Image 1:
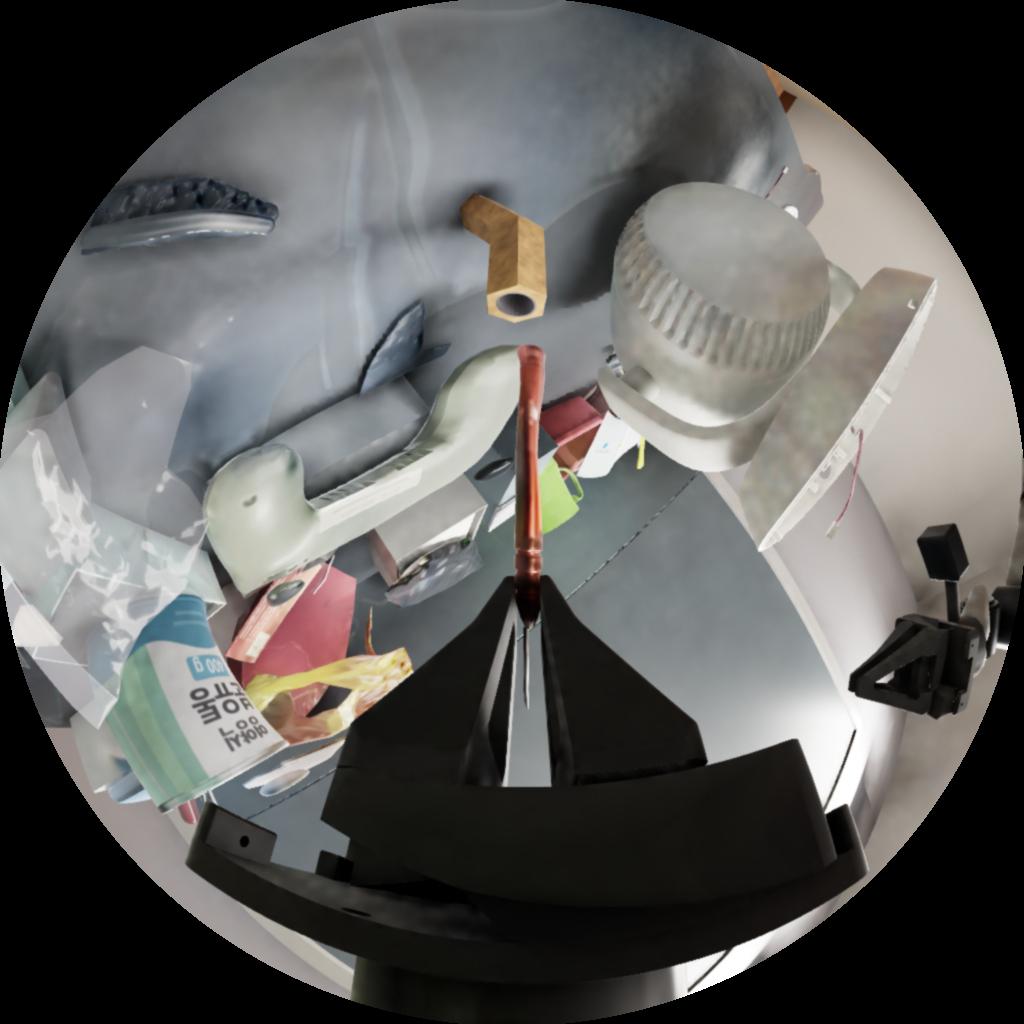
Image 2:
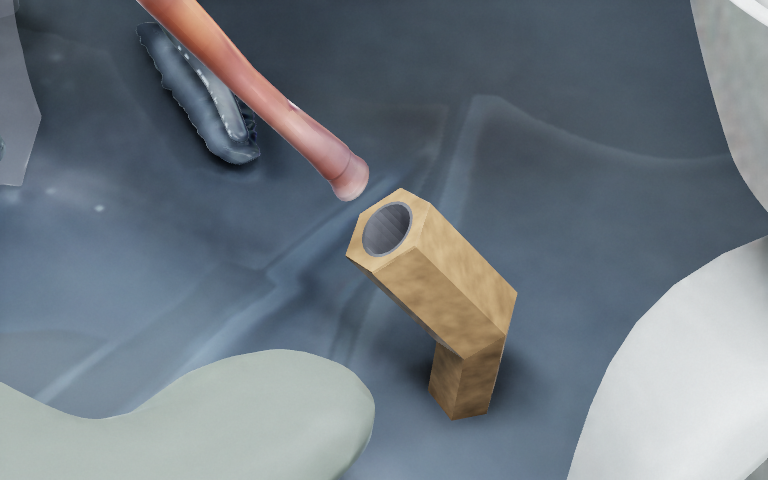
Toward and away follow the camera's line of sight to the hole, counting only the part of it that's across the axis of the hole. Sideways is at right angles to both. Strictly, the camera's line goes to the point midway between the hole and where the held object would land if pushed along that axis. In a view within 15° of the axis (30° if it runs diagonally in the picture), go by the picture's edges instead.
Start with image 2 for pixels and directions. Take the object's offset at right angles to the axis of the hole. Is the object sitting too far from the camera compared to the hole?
No
